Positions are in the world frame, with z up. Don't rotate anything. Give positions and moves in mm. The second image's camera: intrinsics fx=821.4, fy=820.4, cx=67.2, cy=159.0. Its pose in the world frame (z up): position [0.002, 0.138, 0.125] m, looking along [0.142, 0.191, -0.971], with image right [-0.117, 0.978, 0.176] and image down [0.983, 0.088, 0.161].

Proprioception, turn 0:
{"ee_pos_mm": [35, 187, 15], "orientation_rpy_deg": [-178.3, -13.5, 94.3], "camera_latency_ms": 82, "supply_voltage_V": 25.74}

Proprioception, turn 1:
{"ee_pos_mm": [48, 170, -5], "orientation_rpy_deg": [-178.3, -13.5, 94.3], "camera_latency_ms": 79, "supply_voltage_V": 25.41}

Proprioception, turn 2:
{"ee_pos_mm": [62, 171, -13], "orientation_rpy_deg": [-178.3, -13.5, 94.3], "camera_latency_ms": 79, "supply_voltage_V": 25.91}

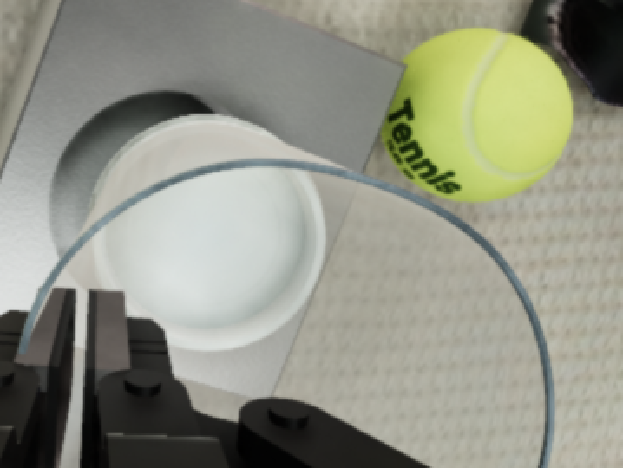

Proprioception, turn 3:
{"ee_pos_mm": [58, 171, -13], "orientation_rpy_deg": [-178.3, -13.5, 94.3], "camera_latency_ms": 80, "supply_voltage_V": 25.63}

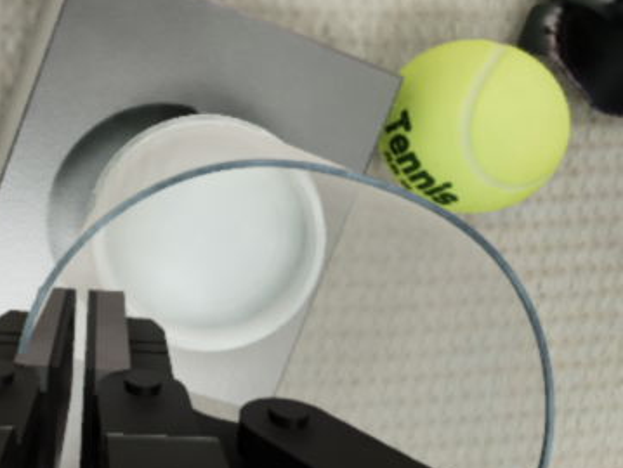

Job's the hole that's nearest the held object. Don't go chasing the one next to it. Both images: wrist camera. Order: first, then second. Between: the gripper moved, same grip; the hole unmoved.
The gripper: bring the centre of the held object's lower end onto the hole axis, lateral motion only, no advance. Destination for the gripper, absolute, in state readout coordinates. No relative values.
[58, 160, -13]

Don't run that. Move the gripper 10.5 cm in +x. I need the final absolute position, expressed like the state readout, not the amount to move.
[163, 171, -13]

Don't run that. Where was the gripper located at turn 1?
[48, 170, -5]
